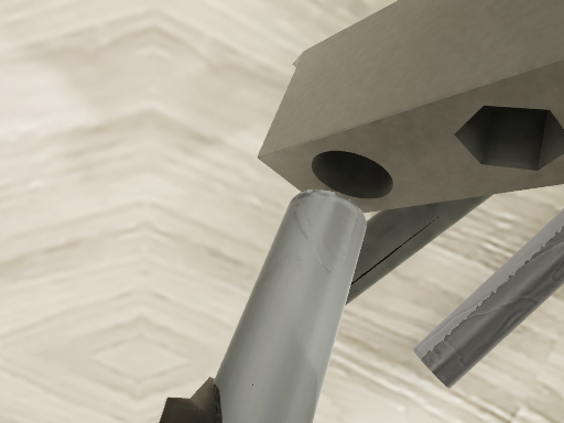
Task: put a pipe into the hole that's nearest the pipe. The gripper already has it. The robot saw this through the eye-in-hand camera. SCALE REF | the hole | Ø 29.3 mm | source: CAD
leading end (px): [326, 217]
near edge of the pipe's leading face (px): [335, 191]
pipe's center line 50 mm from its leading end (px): [282, 344]
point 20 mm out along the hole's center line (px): [334, 225]
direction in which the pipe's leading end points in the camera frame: [0.31, -0.71, 0.63]
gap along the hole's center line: 15 mm
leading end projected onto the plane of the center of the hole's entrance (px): [339, 181]
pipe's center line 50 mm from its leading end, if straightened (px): [277, 357]
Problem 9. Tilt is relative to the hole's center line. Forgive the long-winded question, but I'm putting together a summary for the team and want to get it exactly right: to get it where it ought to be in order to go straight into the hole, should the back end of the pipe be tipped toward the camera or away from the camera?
Away
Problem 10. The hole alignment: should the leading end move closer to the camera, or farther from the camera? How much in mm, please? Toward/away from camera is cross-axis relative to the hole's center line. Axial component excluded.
closer, 6 mm
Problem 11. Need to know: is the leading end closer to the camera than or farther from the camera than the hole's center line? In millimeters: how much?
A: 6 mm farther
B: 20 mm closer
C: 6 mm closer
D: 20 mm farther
A
